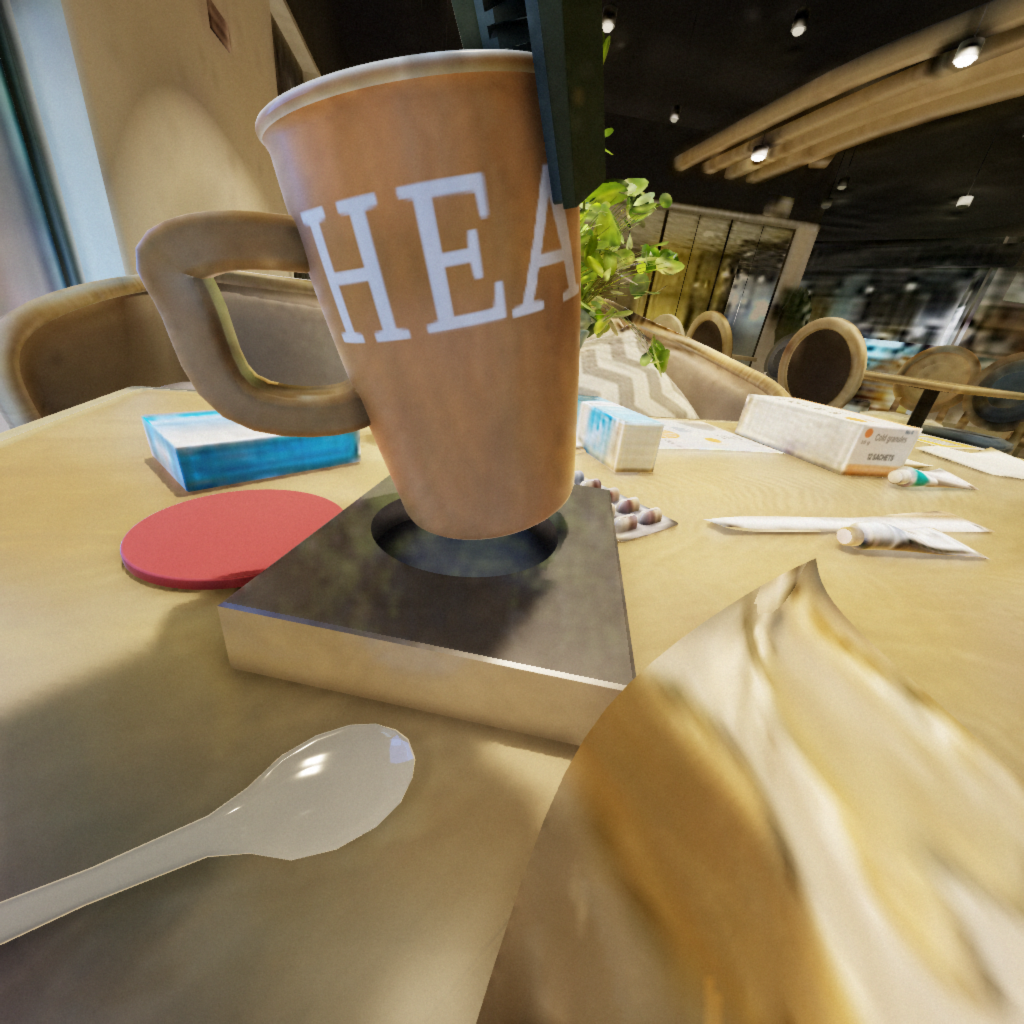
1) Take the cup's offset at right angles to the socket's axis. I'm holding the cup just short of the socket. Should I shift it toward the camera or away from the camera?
I should shift it toward the camera.

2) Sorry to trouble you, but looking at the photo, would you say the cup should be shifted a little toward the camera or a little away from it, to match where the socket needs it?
toward

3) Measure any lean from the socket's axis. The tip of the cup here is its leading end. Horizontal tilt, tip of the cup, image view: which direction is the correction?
Left

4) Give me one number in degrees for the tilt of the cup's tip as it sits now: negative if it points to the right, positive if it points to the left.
-14.1°

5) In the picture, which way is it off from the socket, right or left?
right

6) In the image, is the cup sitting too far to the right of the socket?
Yes

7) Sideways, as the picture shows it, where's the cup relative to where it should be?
Too far right

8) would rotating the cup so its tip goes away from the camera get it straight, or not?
no
